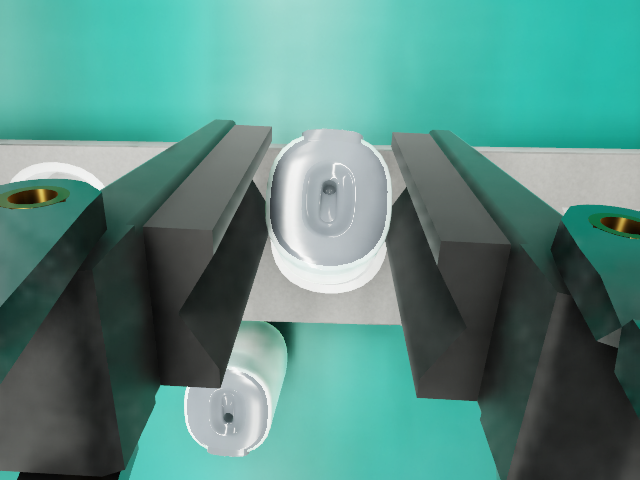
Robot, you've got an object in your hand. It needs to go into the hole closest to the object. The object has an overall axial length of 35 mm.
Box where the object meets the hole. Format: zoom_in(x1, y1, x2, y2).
zoom_in(170, 140, 470, 440)
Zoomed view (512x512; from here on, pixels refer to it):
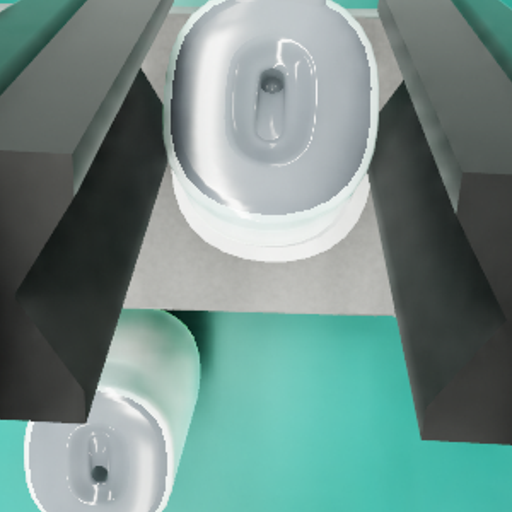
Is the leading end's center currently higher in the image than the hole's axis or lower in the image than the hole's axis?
higher
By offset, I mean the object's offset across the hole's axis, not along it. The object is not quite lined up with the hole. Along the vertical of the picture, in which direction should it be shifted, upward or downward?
Downward
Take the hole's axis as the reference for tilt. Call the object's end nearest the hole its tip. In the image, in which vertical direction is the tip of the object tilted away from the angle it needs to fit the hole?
Down
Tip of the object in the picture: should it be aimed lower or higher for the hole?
higher
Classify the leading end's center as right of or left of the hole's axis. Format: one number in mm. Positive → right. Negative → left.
-0.5
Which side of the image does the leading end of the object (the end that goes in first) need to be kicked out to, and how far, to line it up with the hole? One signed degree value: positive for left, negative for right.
-2°
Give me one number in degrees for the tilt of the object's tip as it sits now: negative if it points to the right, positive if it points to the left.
+2°
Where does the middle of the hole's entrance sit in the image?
[272, 157]
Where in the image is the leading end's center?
[268, 151]
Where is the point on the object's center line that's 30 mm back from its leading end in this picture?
[270, 110]
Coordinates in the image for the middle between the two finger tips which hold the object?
[272, 71]
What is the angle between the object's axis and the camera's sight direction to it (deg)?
10 deg
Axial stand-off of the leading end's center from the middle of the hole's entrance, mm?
Can't tell exactly when looking along the axis: probably 0 to 12 mm. A look from the side would help.
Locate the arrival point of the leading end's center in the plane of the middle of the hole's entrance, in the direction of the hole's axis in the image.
[269, 144]
